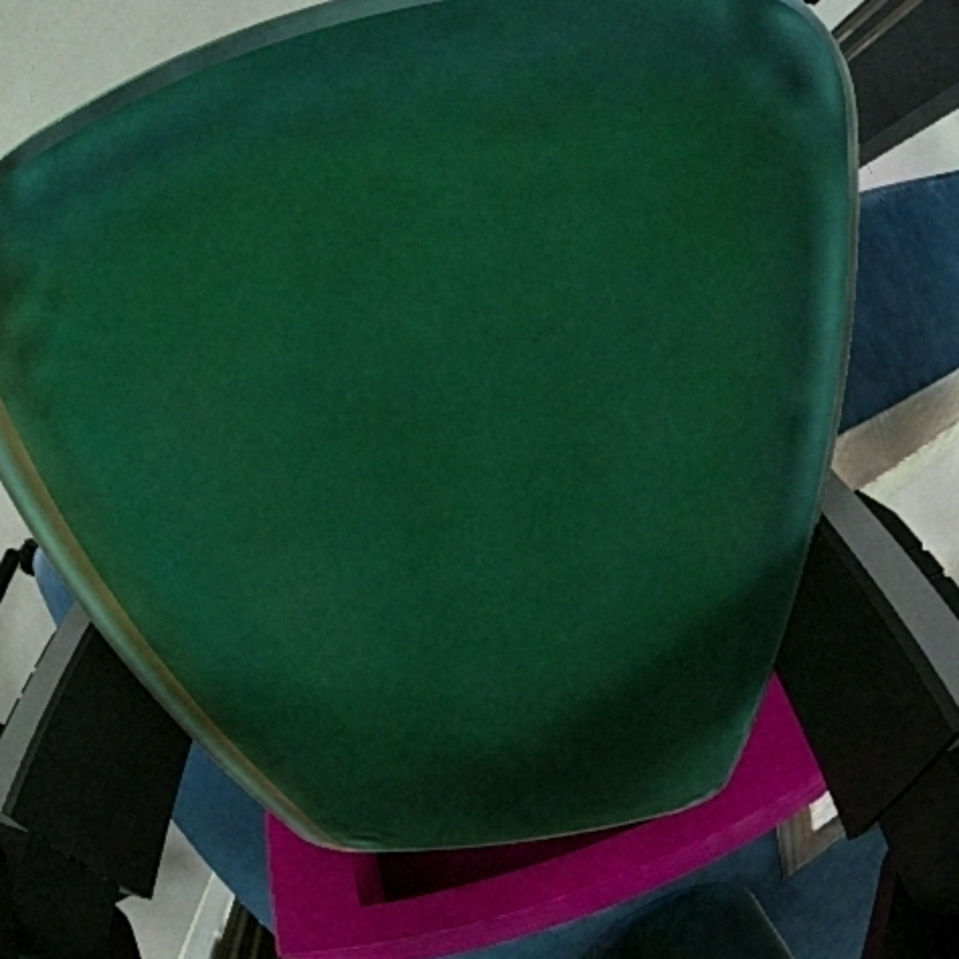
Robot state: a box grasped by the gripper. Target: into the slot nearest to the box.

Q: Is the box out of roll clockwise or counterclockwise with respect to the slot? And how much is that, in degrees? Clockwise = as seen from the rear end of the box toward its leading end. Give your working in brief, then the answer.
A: Across its leading end, its midline runs from [342, 807] to [684, 762]
Matched to the slot, that would run from [343, 838] to [671, 733]
So it's rolled about 12° clockwise
Answer: Clockwise, 12°
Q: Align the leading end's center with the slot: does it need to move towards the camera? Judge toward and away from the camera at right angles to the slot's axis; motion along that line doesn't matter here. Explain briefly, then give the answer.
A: Leading end at [510, 795], slot at [518, 821]
Gap along the axis ≈ 21.1 mm
Pushed straight in, it lands at [522, 830]
Its miss has a component of 8.8 px towards the camera
Scale that way ≈ 4.08 px/mm
Offset = 8.8 / 4.08 = 2.2 mm
Answer: No
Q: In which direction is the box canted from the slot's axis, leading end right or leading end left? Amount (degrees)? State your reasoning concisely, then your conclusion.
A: Leading end at [510, 795]
50 mm back along its center line: [454, 629]
If it were straight, that would be at [459, 632]
The difference has a component of 4.6 px left
At about 8.66 px/mm, that's 4.6 / 8.66 = 0.5 mm
Its rear end leans asin(0.5 / 50) = 1° that way, so its leading end points right
Answer: Right, 1°
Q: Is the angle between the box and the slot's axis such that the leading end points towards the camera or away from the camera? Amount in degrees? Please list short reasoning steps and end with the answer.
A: If it were straight, the box would be seen about 23° from end-on
It's seen about 24° from end-on
Its rear end leans 24 - 23 = 1° away from the camera, so its leading end points towards the camera
Answer: Towards, 1°
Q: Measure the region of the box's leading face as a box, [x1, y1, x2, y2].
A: [338, 719, 698, 853]
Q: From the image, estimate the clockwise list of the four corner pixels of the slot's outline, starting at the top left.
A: [345, 821], [656, 724], [699, 798], [360, 907]
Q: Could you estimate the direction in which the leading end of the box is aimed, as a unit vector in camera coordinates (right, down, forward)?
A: [0.16, 0.84, 0.52]
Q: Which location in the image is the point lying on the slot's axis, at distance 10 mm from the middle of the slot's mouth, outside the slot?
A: [513, 806]
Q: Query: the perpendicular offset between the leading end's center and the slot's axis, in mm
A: 2.2 mm
